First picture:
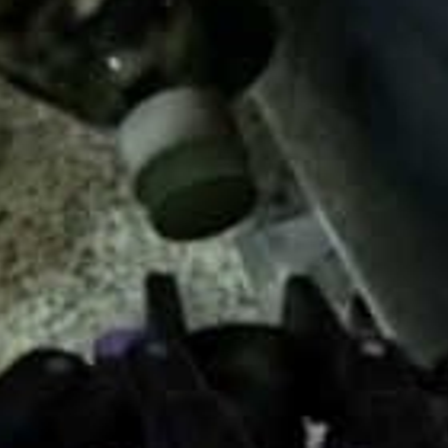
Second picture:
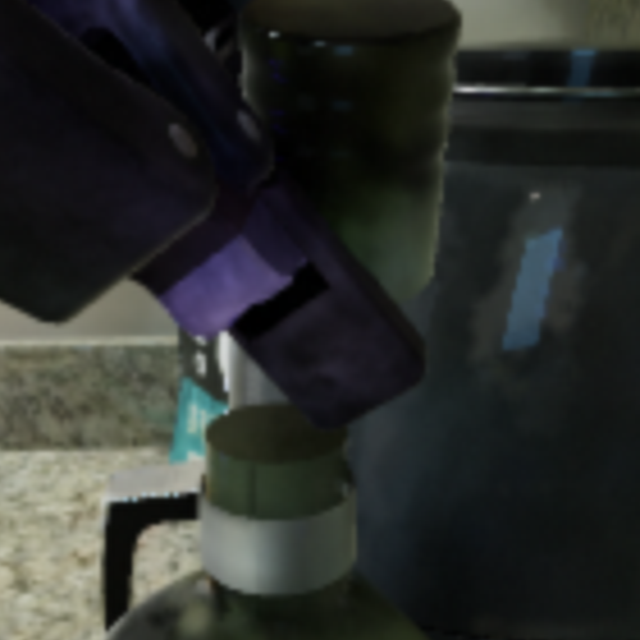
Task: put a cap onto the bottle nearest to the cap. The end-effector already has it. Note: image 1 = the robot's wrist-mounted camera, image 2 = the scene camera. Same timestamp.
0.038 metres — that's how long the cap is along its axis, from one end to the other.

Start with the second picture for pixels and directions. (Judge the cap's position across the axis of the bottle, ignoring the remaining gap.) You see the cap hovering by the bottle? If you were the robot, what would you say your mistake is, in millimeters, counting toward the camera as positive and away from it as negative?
+2.5 mm
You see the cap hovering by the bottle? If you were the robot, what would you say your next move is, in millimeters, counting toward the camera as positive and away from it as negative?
-2.5 mm
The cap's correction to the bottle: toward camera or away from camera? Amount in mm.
Away from camera, 2.5 mm.
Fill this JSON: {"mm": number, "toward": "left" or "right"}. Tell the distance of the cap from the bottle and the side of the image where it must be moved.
{"mm": 11.2, "toward": "left"}
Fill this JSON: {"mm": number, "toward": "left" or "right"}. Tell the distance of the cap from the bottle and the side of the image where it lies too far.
{"mm": 11.2, "toward": "right"}
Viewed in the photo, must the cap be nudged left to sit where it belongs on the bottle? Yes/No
Yes
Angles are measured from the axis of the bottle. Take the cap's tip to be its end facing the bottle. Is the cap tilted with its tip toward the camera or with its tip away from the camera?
It's tilted 14° with its tip away from the camera.
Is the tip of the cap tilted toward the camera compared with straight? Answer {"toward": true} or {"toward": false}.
{"toward": false}
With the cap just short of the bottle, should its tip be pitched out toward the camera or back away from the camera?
Out toward the camera
